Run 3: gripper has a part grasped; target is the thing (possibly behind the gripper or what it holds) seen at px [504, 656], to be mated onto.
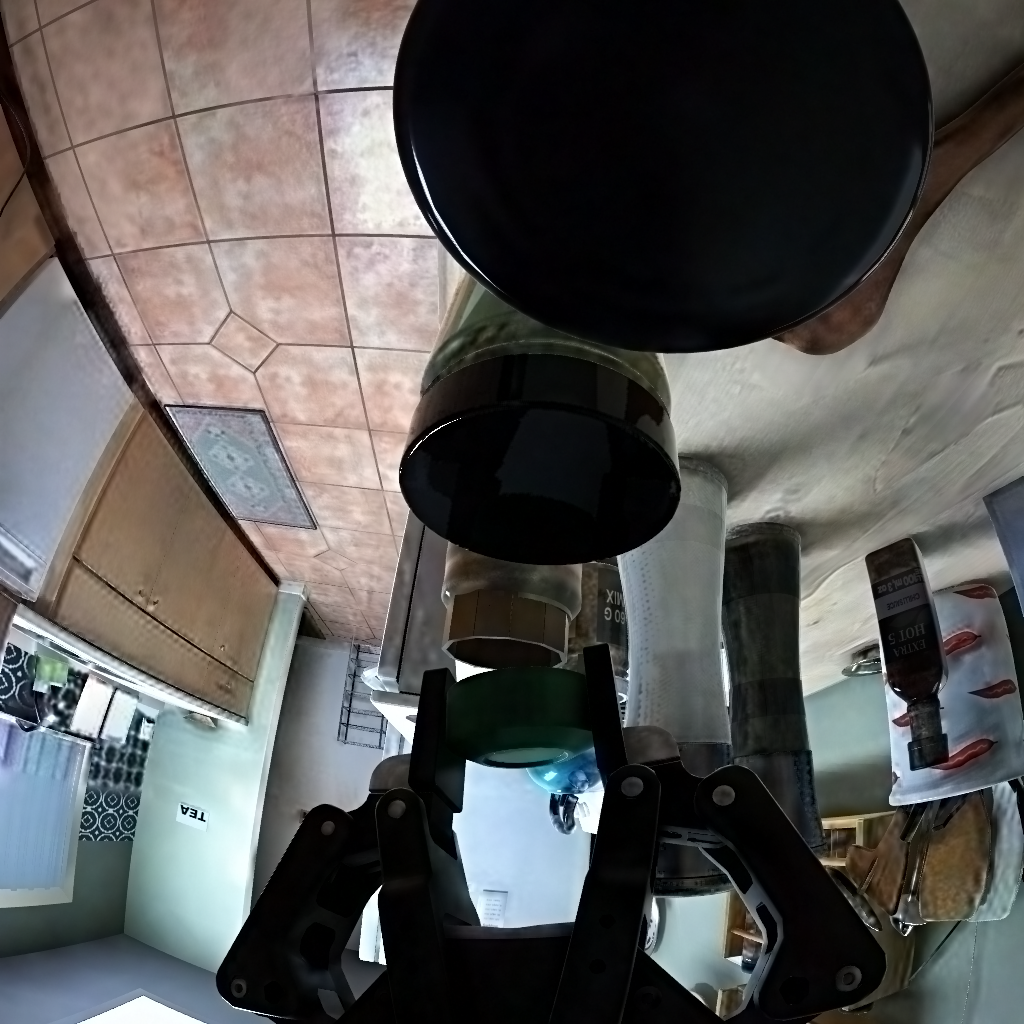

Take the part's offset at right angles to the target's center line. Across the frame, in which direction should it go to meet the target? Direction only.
left

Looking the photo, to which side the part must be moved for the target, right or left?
Left

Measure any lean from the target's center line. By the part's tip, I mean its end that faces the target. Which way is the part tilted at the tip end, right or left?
Left

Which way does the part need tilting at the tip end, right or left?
Right

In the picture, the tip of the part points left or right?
left

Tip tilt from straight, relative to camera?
8° away from the camera.

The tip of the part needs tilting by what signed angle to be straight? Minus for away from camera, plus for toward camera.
+8°
